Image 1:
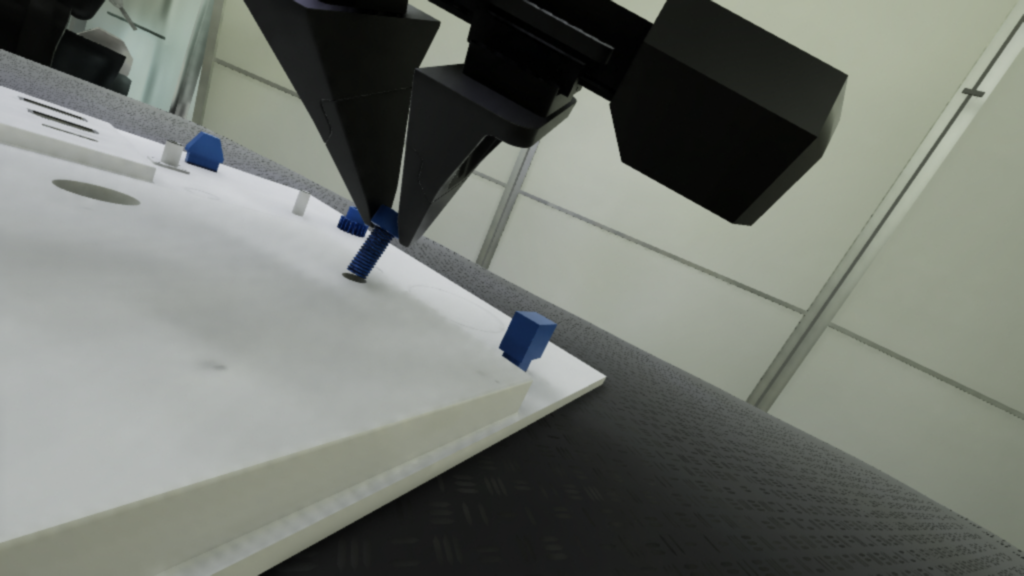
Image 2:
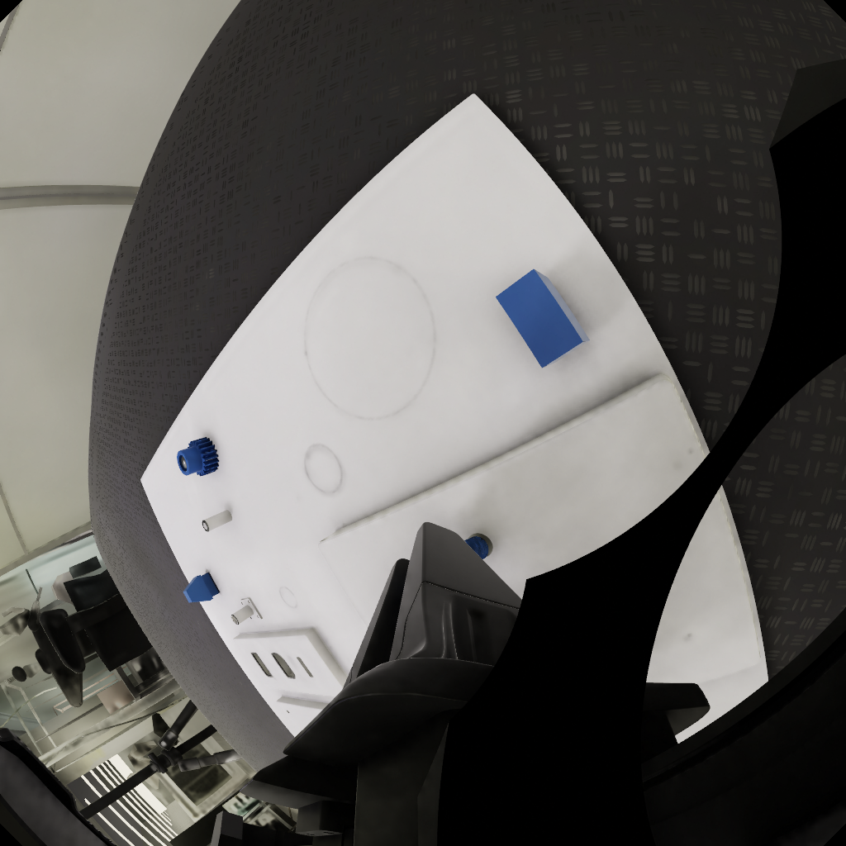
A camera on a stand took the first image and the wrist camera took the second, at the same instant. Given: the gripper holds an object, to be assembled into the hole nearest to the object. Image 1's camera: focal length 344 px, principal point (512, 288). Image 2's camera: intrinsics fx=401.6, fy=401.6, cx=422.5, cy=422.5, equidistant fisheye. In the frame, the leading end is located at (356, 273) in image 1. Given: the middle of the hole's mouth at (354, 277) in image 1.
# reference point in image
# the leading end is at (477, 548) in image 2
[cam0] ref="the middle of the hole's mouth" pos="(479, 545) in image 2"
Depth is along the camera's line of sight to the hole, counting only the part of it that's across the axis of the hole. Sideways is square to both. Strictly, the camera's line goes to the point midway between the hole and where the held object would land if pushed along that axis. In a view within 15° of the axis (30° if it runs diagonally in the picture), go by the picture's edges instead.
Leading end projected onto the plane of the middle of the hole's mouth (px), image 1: (354, 277)
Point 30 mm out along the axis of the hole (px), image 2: (438, 596)
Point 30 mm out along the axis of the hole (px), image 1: (383, 205)
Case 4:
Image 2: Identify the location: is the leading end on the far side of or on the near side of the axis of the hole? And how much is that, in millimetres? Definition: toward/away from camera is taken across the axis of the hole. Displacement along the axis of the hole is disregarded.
0 mm
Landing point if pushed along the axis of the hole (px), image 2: (479, 545)
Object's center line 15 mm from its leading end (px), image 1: (378, 241)
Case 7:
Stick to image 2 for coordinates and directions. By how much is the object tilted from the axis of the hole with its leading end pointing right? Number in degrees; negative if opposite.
14
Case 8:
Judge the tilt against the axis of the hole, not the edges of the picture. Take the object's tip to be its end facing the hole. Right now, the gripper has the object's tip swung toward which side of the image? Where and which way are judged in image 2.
Right
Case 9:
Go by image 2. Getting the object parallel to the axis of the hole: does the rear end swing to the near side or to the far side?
Far side
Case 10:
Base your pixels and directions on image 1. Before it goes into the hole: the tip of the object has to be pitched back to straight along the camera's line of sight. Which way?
Away from the lens
